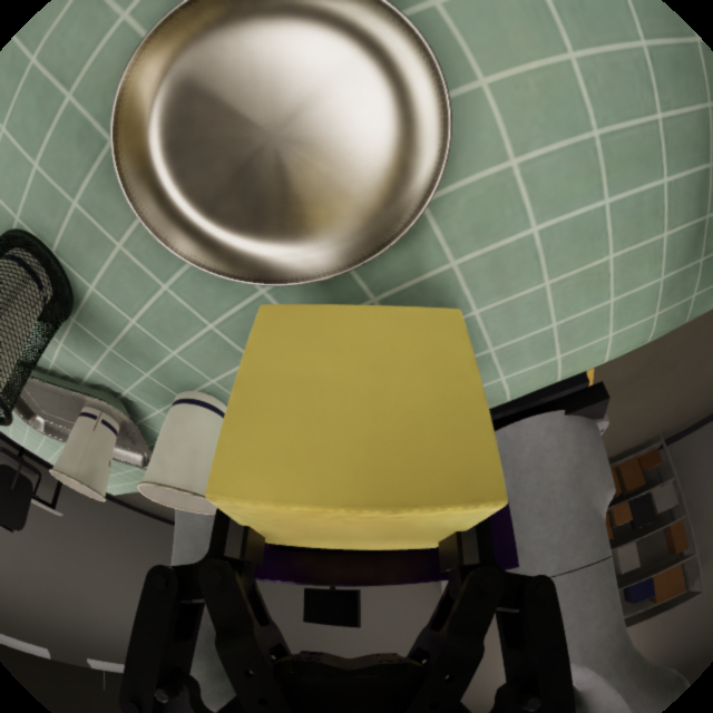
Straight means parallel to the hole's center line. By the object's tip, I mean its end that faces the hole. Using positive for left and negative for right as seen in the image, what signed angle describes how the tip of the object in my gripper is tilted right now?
3.9°

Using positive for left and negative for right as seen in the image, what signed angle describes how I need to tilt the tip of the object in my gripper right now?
-3.9°

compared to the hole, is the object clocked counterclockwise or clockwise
clockwise

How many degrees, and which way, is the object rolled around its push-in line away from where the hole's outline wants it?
1.6° clockwise.

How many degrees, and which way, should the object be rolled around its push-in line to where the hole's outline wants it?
1.6° counterclockwise.

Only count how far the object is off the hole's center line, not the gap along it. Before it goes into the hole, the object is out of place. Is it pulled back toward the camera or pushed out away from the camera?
Pulled back

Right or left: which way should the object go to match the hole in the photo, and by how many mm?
Left, 3 mm
